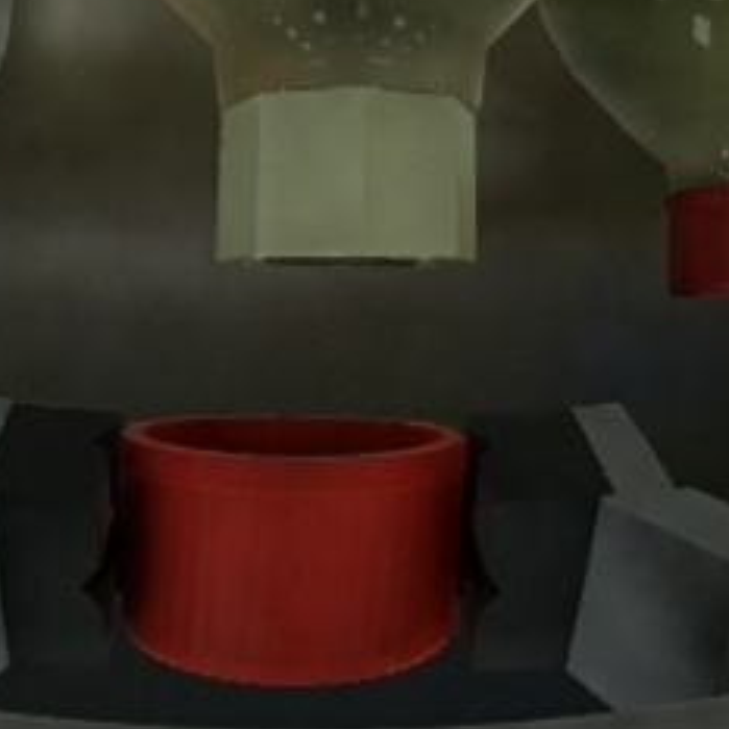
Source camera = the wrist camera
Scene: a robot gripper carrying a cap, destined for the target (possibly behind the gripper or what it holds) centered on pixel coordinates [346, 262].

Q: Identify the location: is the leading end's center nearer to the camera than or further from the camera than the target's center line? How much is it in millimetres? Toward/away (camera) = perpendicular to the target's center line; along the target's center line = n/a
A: Unclear from this view: somewhere between 24 mm nearer and 2 mm nearer. I'd look again from closer, or from another side.

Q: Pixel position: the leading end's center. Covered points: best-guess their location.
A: (292, 434)

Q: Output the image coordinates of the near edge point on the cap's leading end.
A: (286, 460)

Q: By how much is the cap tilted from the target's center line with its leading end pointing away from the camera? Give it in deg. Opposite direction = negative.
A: -1

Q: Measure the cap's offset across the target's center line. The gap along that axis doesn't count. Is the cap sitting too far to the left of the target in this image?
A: Yes

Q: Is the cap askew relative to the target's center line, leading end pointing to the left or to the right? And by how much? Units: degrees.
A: 0 degrees

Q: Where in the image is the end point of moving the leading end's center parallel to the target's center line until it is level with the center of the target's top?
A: (296, 256)
